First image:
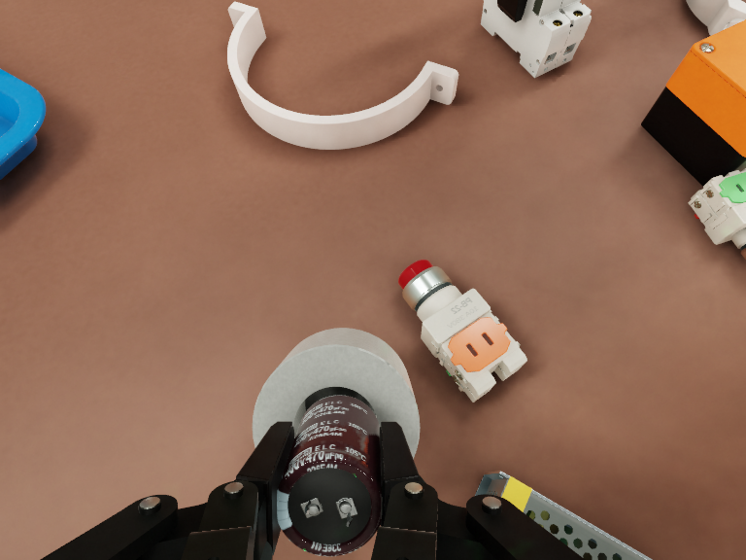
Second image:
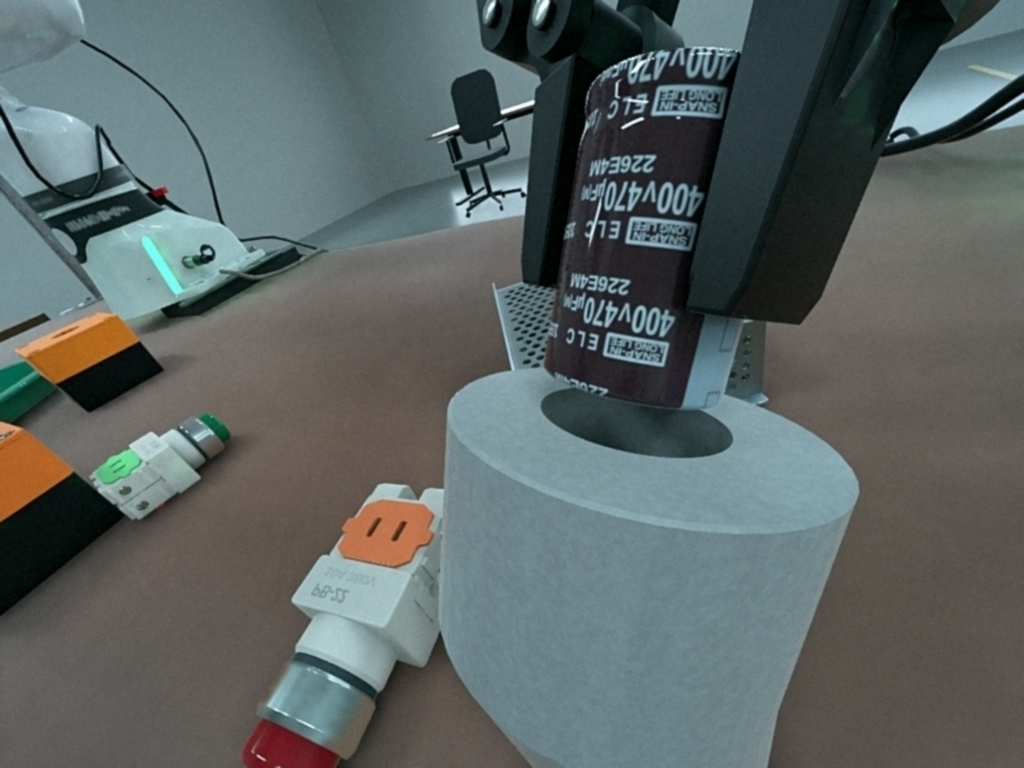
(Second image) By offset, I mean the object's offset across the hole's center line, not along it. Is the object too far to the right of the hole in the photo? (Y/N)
N

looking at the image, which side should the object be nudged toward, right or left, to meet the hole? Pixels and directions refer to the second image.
right

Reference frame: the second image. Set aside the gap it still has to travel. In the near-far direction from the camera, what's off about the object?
It's too far from the camera.

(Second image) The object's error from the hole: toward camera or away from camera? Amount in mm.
Away from camera, 0.9 mm.

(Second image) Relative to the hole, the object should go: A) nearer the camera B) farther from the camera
A

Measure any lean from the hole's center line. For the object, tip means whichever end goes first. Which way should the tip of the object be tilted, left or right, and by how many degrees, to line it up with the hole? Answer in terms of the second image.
Right, 2 degrees

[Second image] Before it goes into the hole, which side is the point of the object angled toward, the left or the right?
It's angled toward the left.

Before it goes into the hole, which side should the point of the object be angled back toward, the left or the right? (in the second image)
It should be angled back toward the right.

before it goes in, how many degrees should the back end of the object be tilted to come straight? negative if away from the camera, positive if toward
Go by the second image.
+4°
